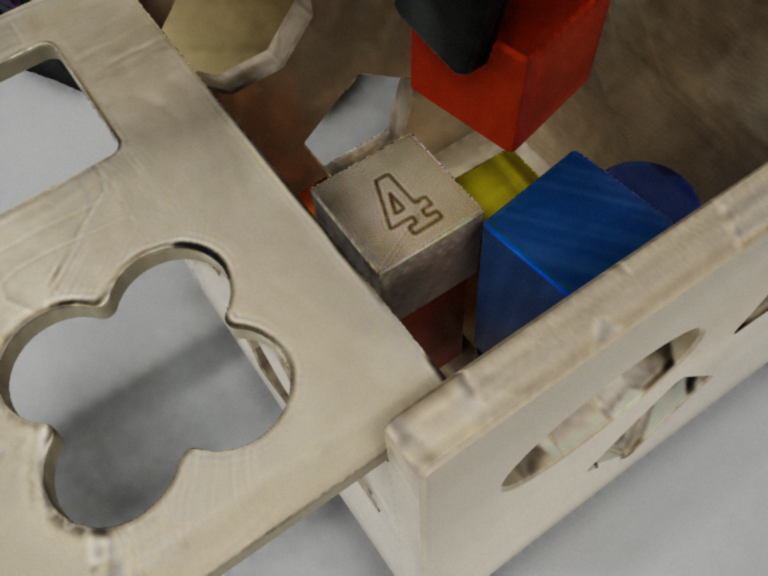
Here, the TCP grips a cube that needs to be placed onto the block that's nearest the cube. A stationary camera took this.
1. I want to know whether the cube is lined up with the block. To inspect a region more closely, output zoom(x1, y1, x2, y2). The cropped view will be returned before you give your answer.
zoom(308, 0, 768, 460)
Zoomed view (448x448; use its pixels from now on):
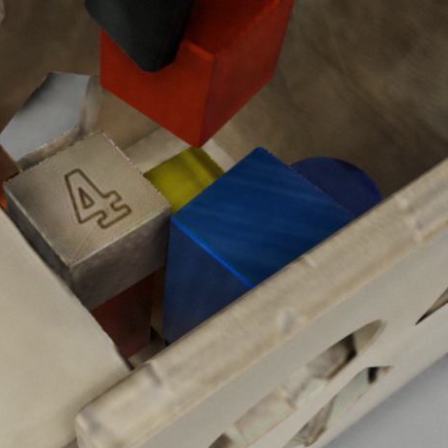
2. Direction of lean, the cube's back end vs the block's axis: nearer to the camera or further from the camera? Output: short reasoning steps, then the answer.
Leading end at (186, 81)
20 mm back along its center line: (196, 12)
If it were straight, that would be at (194, 10)
The difference has a component of 1.9 px nearer to the camera
At about 3.4 px/mm, that's 1.9 / 3.4 = 0.6 mm
Its back end leans asin(0.6 / 20) = 2° that way, so its leading end points further from the camera
=> nearer
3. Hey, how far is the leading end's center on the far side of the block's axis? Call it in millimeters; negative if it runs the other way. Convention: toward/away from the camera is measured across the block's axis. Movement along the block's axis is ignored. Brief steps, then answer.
Leading end at (186, 81), block at (188, 195)
Gap along the axis ≈ 44.5 mm
Pushed straight on, it lands at (174, 197)
Its miss has a component of 3.7 px nearer to the camera
Scale that way ≈ 2.92 px/mm
Offset = 3.7 / 2.92 = 1.3 mm
=> -1.3
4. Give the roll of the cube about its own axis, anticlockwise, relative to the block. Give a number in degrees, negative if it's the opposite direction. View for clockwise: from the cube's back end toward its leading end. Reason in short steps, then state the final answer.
Across its leading end, its midline runs from (138, 51) to (237, 113)
Matched to the block, that would run from (149, 43) to (226, 121)
So it's rolled about 14° anticlockwise
=> 14
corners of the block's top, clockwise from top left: (117, 186), (197, 140), (261, 204), (178, 255)
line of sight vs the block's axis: 37°
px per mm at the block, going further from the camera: 2.9
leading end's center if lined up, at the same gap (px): (203, 78)
